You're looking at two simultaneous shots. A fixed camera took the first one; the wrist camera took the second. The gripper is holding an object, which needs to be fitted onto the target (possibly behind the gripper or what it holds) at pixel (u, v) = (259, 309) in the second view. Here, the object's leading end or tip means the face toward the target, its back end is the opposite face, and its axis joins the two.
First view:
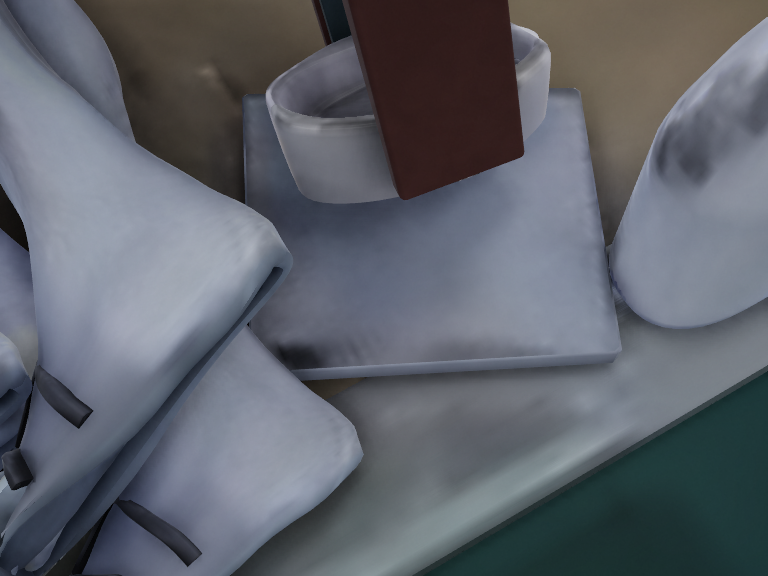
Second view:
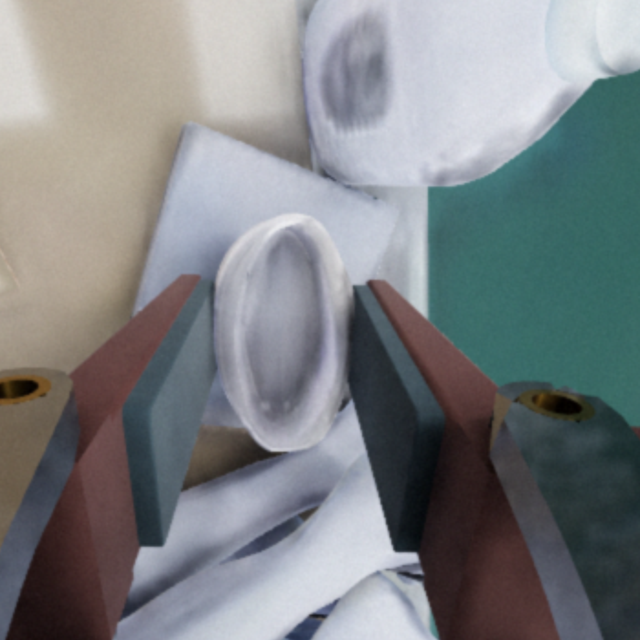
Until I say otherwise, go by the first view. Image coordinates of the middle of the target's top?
(417, 213)
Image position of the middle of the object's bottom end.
(416, 134)
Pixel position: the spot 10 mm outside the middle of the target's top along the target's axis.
(416, 186)
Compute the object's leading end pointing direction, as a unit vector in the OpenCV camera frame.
[0.13, 0.58, 0.80]
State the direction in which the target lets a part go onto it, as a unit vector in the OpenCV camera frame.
[0.04, 0.42, 0.90]
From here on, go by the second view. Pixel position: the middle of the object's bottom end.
(274, 323)
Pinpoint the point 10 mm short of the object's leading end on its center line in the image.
(282, 336)
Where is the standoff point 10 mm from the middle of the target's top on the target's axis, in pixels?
(273, 318)
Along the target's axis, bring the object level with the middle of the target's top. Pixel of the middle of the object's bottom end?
(245, 305)
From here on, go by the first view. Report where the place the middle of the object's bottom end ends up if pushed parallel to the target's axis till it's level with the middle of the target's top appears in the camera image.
(417, 195)
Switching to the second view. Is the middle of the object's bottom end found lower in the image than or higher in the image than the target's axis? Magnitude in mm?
1.6 mm higher
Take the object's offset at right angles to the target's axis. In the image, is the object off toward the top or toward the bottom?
Top
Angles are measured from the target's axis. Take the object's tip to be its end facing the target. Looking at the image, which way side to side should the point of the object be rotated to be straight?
Left
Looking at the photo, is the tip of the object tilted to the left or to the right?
To the right.
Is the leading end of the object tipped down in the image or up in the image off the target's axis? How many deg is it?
1° up
